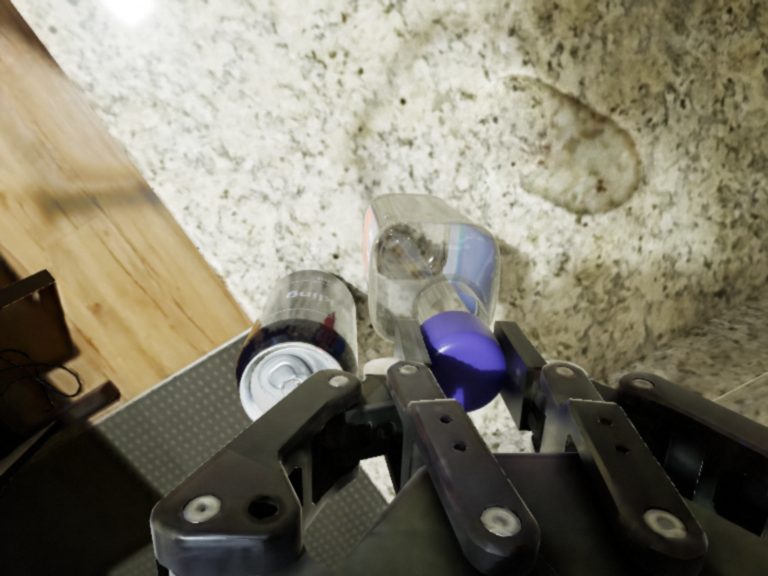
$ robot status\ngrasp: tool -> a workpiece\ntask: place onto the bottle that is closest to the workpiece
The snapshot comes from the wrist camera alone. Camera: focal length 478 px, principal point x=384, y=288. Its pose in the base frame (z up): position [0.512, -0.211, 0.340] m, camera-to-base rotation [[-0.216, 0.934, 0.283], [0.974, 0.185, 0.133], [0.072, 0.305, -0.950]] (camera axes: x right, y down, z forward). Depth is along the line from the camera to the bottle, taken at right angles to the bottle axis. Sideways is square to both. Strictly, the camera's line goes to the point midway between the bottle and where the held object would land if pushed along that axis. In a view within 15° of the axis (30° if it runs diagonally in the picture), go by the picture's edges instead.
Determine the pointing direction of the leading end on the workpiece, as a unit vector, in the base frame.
[-0.06, -0.01, -1.00]
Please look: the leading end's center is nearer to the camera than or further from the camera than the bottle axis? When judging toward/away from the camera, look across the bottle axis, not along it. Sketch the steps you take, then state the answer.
Leading end at x=451, y=349, bottle at x=456, y=324
Gap along the axis ≈ 11.6 mm
Pushed straight on, it lands at x=445, y=336
Its miss has a component of 6.3 px further from the camera
Scale that way ≈ 2.37 px/mm
Offset = 6.3 / 2.37 = 2.7 mm
Final answer: further
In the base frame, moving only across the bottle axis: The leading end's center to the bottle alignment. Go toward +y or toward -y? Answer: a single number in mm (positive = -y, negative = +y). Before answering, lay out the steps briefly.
Move to the right ≈ 5.8 mm, along [-0.65, 0.76, 0.00]
Move further from the camera ≈ -2.7 mm, along [0.76, 0.65, 0.00]
y: 5.8 × 0.76 + -2.7 × 0.65 = 2.7 mm
Final answer: -2.7
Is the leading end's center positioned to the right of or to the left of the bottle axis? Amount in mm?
5.8 mm left
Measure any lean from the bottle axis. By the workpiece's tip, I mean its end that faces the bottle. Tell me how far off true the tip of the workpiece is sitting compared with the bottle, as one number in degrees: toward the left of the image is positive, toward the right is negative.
-2°
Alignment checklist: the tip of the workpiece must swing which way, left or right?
left
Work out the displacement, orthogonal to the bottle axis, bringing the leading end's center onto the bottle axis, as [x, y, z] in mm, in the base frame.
[-5.8, 2.7, 0.0]
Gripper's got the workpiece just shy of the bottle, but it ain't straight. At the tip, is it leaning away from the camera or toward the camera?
Toward
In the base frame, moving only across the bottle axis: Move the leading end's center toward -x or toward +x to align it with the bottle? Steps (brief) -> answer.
Move to the right ≈ 5.8 mm, along [-0.65, 0.76, 0.00]
Move further from the camera ≈ -2.7 mm, along [0.76, 0.65, 0.00]
x: 5.8 × -0.65 + -2.7 × 0.76 = -5.8 mm
Final answer: -x
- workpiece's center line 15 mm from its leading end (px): x=460, y=371
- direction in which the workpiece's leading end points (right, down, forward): [-0.07, -0.36, 0.93]
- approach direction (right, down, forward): [-0.07, -0.30, 0.95]
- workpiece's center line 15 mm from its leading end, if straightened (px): x=461, y=368
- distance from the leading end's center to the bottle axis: 6.4 mm
